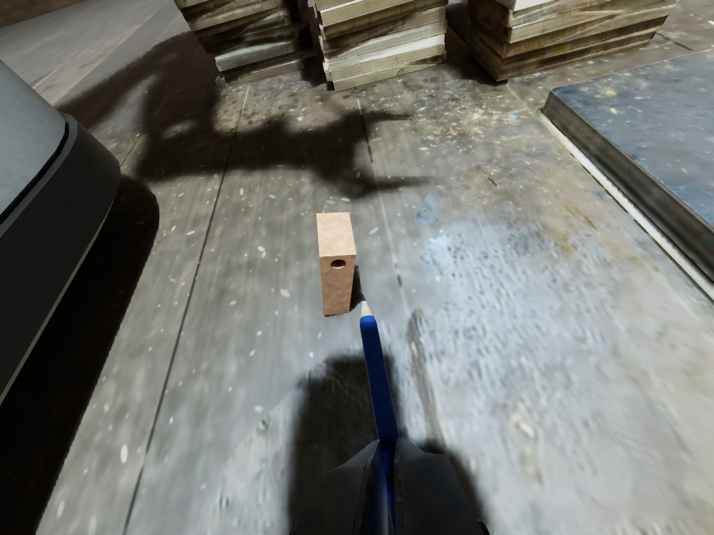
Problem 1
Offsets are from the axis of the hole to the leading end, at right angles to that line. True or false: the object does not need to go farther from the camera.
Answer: False
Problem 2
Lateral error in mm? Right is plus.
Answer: 9.9 mm
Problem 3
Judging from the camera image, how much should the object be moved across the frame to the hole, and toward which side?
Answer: 9.9 mm toward the left
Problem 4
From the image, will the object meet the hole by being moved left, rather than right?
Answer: Yes
